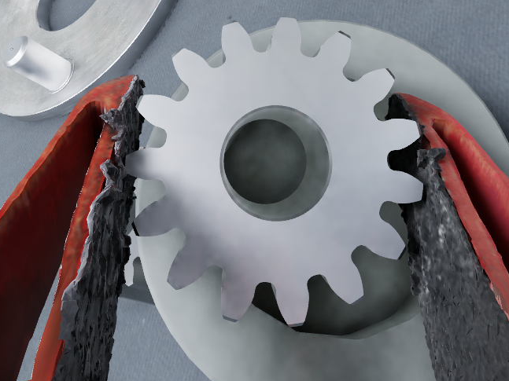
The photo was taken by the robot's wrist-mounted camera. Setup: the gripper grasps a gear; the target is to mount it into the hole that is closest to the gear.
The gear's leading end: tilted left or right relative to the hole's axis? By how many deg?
left, 0.3°

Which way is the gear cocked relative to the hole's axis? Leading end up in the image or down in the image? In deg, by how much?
up, 13.2°

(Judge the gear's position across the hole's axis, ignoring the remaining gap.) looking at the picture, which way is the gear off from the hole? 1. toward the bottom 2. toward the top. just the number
2

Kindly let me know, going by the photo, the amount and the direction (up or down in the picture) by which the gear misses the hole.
Up, 4.9 mm
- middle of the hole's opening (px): (334, 194)
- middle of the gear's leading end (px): (265, 160)
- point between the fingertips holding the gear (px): (266, 119)
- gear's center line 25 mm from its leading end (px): (276, 162)

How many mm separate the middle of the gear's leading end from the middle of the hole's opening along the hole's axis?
Can't tell exactly from nearly end-on: probably 1 to 13 mm. A look from the side would settle it.
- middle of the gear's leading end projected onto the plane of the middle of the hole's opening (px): (263, 167)
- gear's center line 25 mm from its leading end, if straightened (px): (275, 120)
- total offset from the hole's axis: 14.3 mm
